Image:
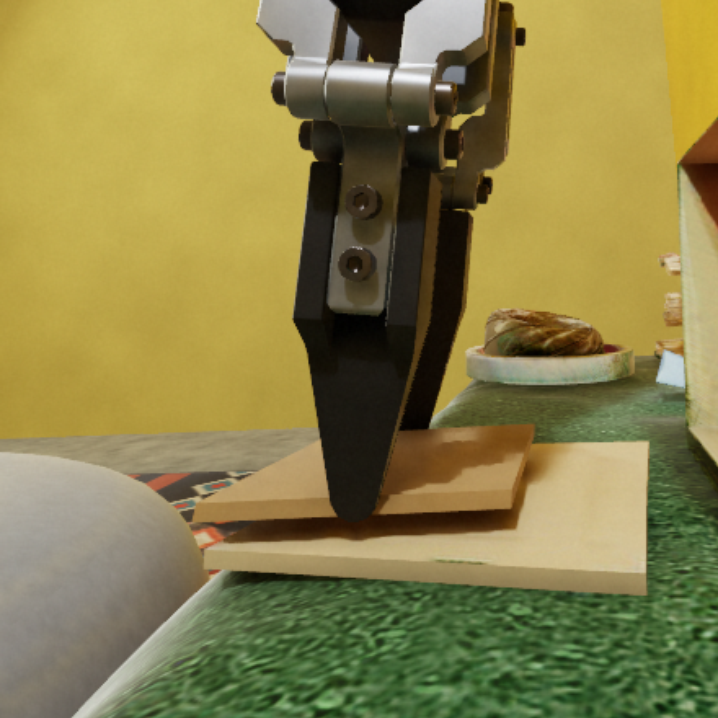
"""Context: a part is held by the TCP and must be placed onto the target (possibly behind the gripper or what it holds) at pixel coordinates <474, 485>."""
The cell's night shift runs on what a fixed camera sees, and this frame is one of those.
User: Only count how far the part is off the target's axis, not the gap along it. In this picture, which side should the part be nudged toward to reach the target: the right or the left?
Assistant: It should be nudged toward the right.
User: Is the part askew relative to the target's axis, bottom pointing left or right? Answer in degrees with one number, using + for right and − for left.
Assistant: -1
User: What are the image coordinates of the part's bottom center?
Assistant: x=396, y=472
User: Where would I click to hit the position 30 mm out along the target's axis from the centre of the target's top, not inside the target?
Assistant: x=468, y=343
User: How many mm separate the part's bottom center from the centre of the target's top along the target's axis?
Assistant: 4.5 mm
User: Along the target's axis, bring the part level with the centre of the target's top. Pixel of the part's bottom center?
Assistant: x=396, y=494
